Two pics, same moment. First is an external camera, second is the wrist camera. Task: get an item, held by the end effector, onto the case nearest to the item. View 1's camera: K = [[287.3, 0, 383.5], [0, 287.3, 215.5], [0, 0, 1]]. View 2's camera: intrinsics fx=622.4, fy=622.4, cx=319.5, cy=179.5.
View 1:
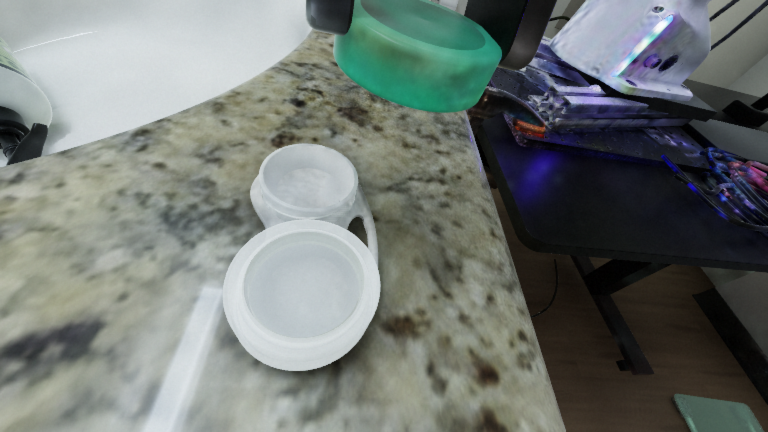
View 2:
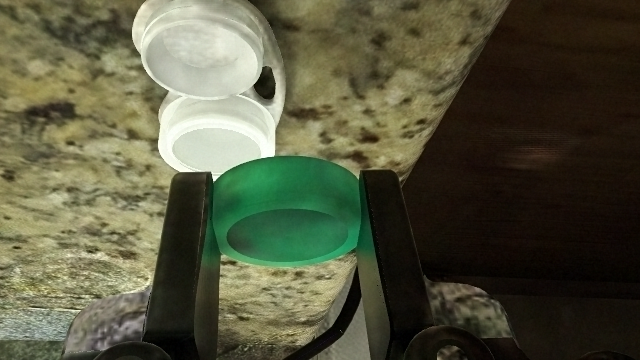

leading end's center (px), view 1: [409, 69]
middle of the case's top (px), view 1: [310, 173]
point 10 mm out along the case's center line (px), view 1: [311, 145]
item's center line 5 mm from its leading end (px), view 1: [417, 43]
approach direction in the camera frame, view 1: [-0.22, 0.61, 0.76]
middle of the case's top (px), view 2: [202, 63]
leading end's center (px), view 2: [286, 196]
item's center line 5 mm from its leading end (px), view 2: [287, 218]
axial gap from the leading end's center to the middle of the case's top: 33 mm
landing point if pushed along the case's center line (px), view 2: [286, 69]
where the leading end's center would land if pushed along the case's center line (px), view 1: [376, 183]
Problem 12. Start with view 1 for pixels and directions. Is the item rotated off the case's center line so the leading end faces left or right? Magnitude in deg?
left, 1 degree
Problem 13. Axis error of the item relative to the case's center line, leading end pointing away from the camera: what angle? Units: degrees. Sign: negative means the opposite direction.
-1
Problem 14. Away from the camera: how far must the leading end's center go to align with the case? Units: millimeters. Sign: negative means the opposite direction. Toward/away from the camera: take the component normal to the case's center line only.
-1
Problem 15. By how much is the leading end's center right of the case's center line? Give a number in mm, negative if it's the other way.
+19
